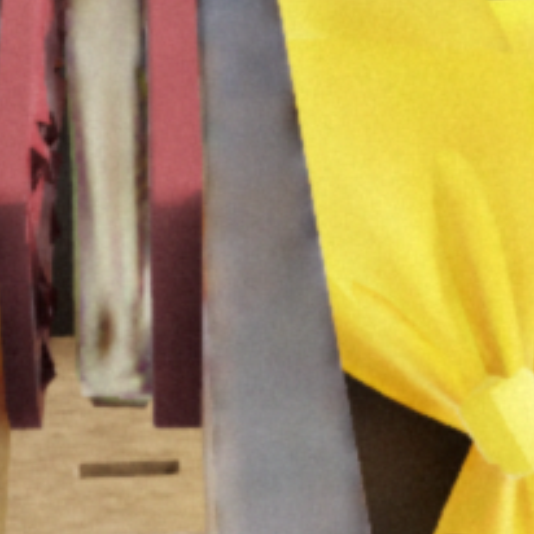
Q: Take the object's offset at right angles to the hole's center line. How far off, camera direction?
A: 1.5 mm too close to the camera.

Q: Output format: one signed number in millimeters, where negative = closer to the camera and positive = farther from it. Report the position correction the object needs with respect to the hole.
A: 1.5

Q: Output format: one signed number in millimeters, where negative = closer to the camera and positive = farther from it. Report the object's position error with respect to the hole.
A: -1.5

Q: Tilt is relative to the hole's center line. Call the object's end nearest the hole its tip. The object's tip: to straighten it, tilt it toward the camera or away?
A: Toward, by 18°.

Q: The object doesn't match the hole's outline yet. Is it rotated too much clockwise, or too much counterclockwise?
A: It's rotated too much clockwise.
